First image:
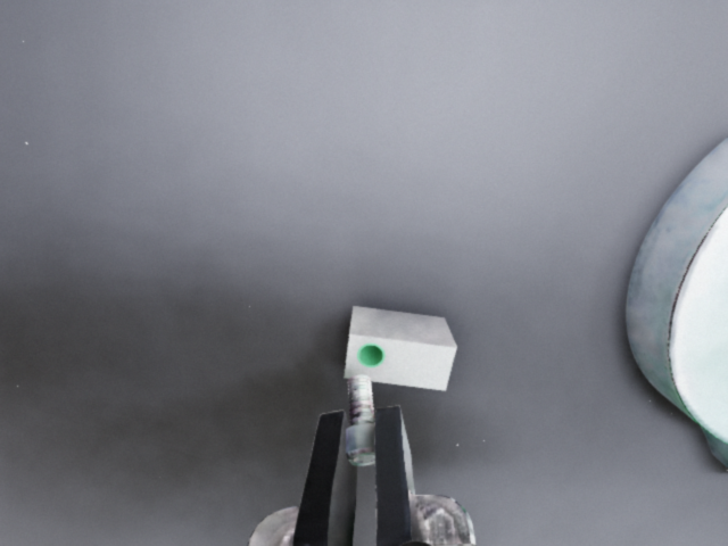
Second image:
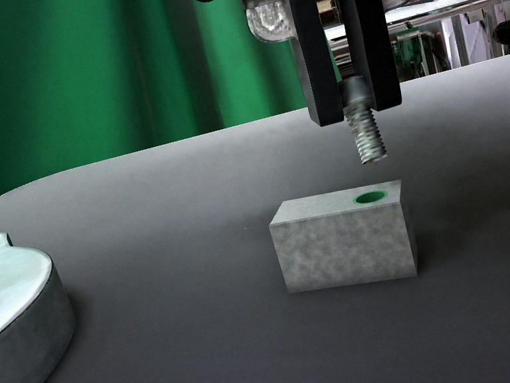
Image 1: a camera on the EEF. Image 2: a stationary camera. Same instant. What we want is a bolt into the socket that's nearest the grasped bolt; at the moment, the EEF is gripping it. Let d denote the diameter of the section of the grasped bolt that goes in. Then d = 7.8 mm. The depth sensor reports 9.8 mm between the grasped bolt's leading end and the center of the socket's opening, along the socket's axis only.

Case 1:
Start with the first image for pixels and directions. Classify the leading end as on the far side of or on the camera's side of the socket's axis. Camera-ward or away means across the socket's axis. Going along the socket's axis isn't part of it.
Far side

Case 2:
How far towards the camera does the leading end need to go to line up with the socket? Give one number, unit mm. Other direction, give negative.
3.7

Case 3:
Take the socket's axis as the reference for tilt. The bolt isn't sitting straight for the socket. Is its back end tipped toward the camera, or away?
Away

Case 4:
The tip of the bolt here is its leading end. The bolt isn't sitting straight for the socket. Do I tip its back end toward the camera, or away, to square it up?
Toward

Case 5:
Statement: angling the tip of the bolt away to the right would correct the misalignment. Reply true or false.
true

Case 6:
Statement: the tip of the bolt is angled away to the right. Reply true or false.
false

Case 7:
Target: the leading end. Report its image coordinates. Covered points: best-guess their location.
(359, 380)

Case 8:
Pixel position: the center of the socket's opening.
(371, 355)

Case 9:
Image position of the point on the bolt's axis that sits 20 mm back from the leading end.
(364, 443)

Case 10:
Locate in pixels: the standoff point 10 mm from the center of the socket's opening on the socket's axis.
(370, 372)

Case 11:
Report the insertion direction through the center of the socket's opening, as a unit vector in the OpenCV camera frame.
[0.03, -0.33, 0.94]

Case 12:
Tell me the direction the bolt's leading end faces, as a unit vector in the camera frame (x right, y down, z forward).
[-0.08, -0.69, 0.72]

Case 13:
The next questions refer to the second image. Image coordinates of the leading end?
(375, 159)

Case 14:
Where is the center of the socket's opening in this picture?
(370, 197)

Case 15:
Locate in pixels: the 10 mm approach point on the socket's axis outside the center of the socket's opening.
(362, 165)

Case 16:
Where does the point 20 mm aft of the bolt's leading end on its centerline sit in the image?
(352, 96)

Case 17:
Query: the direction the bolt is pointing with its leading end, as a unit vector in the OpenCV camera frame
[0.30, 0.94, -0.17]

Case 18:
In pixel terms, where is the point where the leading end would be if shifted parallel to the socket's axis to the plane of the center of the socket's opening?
(382, 190)

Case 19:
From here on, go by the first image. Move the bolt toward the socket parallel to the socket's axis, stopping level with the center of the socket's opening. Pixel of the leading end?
(360, 363)
